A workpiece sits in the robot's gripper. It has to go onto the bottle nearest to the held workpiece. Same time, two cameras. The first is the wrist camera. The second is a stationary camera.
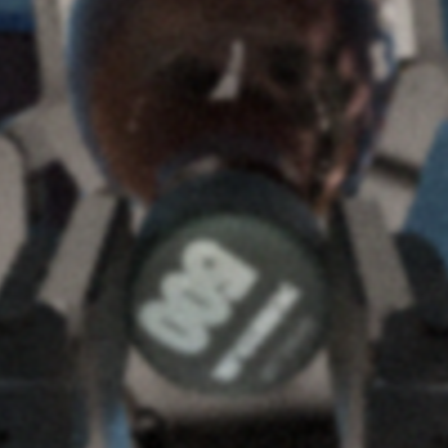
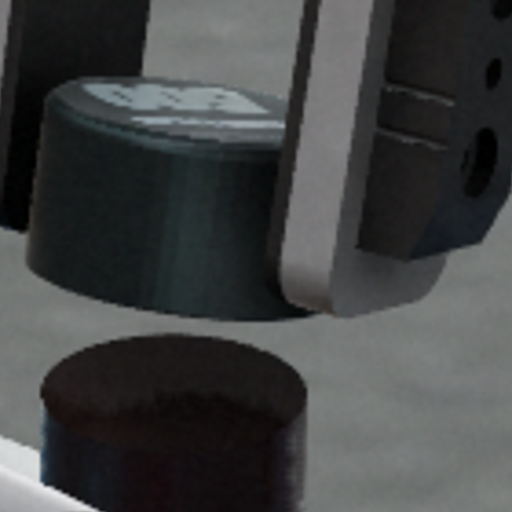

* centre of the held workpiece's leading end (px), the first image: (229, 262)
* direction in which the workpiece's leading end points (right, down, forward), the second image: [-0.13, 0.96, 0.24]
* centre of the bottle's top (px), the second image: (173, 391)
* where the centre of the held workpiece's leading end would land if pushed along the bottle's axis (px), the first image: (229, 218)
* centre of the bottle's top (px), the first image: (229, 222)
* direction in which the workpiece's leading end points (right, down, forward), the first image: [0.02, -0.23, 0.97]

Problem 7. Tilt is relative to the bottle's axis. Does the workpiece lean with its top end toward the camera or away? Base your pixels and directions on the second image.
away
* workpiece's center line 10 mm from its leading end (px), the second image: (194, 172)
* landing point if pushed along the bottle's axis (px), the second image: (177, 388)
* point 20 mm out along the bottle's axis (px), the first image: (228, 307)
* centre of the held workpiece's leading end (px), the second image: (179, 281)
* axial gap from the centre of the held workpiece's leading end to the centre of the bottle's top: 10.7 mm

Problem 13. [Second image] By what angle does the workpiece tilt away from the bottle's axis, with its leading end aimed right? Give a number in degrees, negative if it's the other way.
-7

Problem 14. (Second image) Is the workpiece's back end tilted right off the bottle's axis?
yes
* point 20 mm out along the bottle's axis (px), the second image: (176, 188)
